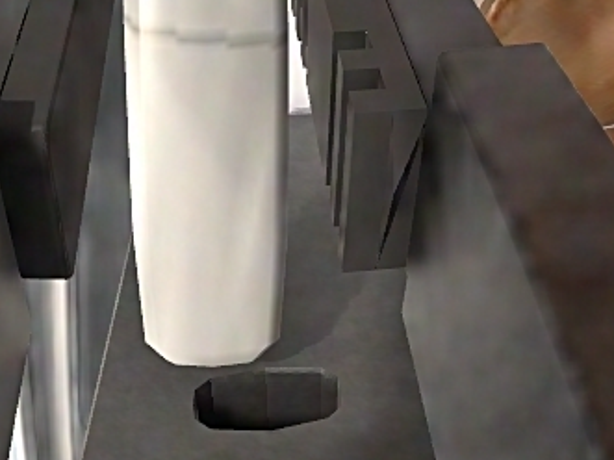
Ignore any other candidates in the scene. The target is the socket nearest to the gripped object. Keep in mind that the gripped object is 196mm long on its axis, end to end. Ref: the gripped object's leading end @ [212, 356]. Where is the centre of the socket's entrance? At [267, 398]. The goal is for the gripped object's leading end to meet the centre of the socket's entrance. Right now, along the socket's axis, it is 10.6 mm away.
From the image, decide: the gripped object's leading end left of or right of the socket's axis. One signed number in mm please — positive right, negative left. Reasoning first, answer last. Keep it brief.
Leading end at [212, 356], socket at [267, 398]
Gap along the axis ≈ 10.6 mm
Pushed straight in, it lands at [217, 397]
Its miss has a component of 50.1 px left
Scale that way ≈ 6.45 px/mm
Offset = 50.1 / 6.45 = 7.8 mm
Answer: -7.8
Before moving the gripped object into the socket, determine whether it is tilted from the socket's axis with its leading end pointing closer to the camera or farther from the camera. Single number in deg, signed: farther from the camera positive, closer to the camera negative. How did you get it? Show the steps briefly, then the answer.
Leading end at [212, 356]
50 mm back along its center line: [210, 76]
If it were straight, that would be at [181, 79]
The difference has a component of 2.1 px farther from the camera
At about 4.37 px/mm, that's 2.1 / 4.37 = 0.5 mm
Its tail end leans asin(0.5 / 50) = 1° that way, so its leading end points closer to the camera
Answer: -1
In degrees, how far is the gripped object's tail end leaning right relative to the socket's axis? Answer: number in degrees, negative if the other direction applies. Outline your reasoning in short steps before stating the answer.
Leading end at [212, 356]
50 mm back along its center line: [210, 76]
If it were straight, that would be at [181, 79]
The difference has a component of 28.5 px right
At about 8.45 px/mm, that's 28.5 / 8.45 = 3.4 mm
Its tail end leans asin(3.4 / 50) = 4° that way, so its leading end points left
Answer: 4
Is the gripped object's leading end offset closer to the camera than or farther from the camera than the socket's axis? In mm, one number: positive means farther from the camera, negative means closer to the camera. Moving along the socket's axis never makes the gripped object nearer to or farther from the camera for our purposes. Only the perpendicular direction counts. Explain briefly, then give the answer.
Leading end at [212, 356], socket at [267, 398]
Gap along the axis ≈ 10.6 mm
Pushed straight in, it lands at [217, 397]
Its miss has a component of 5.2 px farther from the camera
Scale that way ≈ 4.79 px/mm
Offset = 5.2 / 4.79 = 1.1 mm
Answer: 1.1
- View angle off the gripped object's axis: 41°
